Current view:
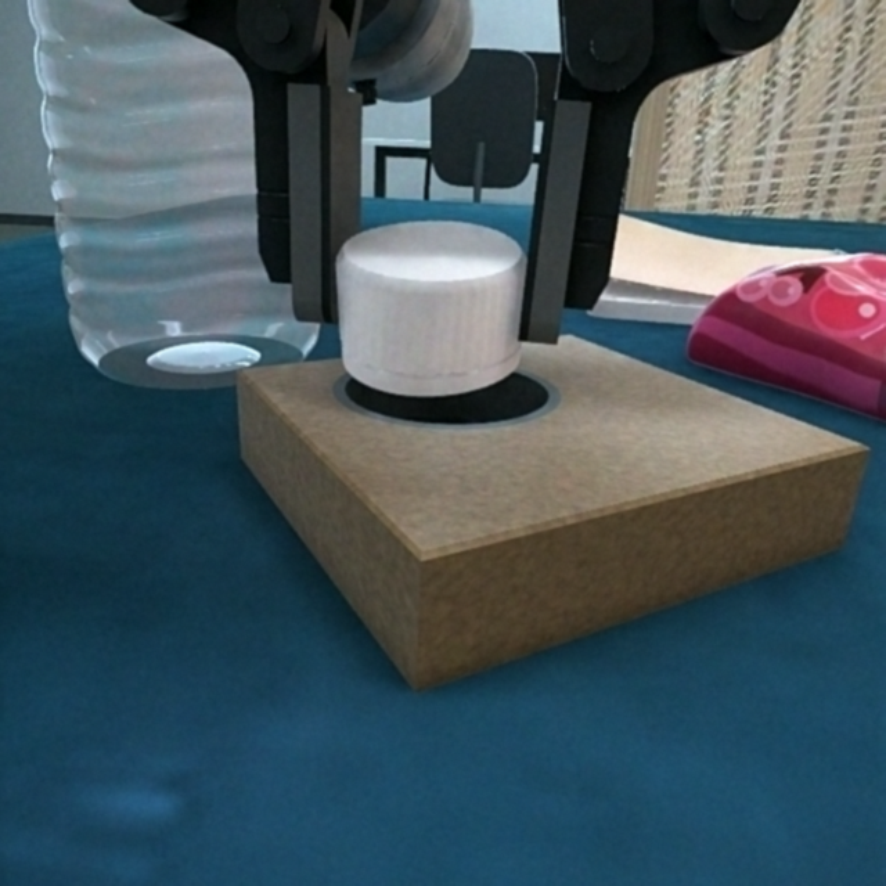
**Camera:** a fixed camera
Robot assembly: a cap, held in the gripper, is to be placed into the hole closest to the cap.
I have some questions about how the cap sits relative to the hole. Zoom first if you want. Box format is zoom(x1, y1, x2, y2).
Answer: zoom(190, 200, 570, 580)
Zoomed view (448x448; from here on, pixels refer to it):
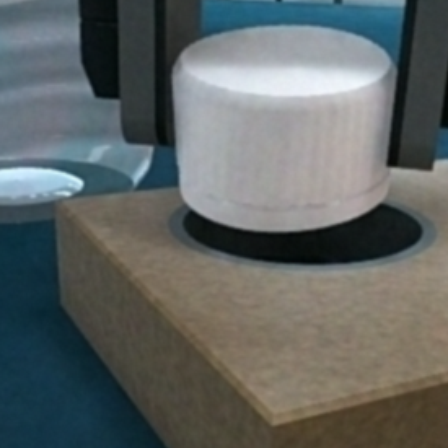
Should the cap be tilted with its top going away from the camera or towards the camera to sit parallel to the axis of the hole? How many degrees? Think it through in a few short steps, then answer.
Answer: If it were straight, the cap would be seen about 74° from end-on
It's seen about 63° from end-on
Its top leans 74 - 63 = 11° towards the camera, so its lower end points away from the camera
Answer: 11 degrees away
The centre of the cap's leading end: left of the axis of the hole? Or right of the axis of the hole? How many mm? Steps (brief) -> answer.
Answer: Lower end at [284, 184], hole at [303, 223]
Gap along the axis ≈ 5.9 mm
Pushed straight in, it lands at [282, 221]
Its miss has a component of 20.4 px left
Scale that way ≈ 6.35 px/mm
Offset = 20.4 / 6.35 = 3.2 mm
Answer: 3.2 mm left
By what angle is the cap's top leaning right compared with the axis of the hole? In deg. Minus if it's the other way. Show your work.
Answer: Lower end at [284, 184]
20 mm back along its center line: [287, 59]
If it were straight, that would be at [289, 52]
The difference has a component of 1.5 px left
At about 6.91 px/mm, that's 1.5 / 6.91 = 0.2 mm
Its top leans asin(0.2 / 20) = 1° that way, so its lower end points right
Answer: -1
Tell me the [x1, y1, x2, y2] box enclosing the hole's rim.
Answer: [182, 189, 423, 264]
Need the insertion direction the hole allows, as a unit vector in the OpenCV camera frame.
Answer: [-0.04, 0.93, 0.38]
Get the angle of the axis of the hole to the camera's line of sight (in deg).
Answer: 72
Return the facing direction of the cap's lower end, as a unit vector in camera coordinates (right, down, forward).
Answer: [-0.03, 0.83, 0.55]
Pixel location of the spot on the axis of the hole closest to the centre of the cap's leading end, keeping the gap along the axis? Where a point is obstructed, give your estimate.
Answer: [304, 186]
